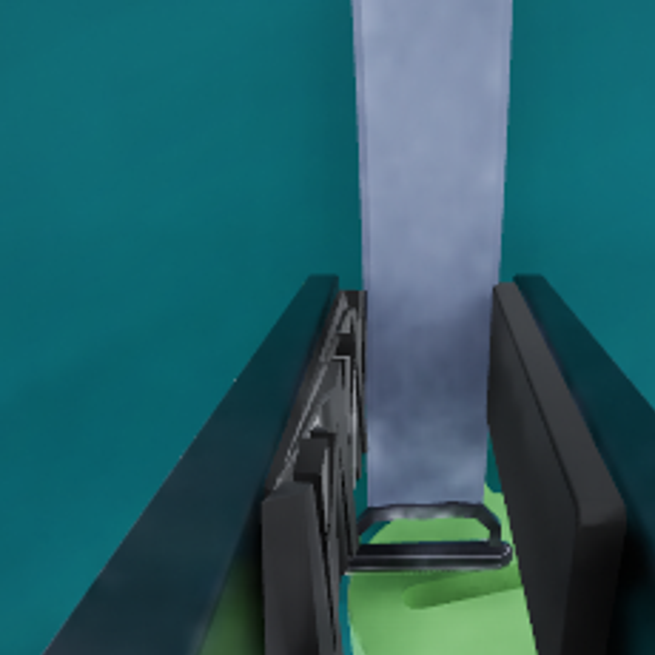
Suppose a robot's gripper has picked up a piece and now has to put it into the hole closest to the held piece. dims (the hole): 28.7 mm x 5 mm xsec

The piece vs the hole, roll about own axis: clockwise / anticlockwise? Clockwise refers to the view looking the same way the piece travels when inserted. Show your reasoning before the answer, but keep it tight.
Across its leading end, its midline runs from (336, 571) to (511, 566)
Matched to the hole, that would run from (336, 586) to (506, 552)
So it's rolled about 13° clockwise
Answer: Clockwise
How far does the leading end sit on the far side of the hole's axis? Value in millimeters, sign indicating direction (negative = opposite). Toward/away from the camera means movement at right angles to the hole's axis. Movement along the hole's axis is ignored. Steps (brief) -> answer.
Leading end at (423, 569), hole at (493, 580)
Gap along the axis ≈ 3.0 mm
Pushed straight in, it lands at (424, 584)
Its miss has a component of 3.4 px nearer to the camera
Scale that way ≈ 4.77 px/mm
Offset = 3.4 / 4.77 = 0.7 mm
Answer: -0.7
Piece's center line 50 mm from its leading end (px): (407, 247)
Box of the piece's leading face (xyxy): [336, 561, 511, 578]
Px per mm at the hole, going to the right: 6.5
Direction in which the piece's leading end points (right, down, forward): [0.04, 0.91, 0.40]
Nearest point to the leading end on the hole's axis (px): (493, 565)
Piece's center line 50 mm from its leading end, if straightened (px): (407, 248)
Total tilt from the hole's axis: 1°
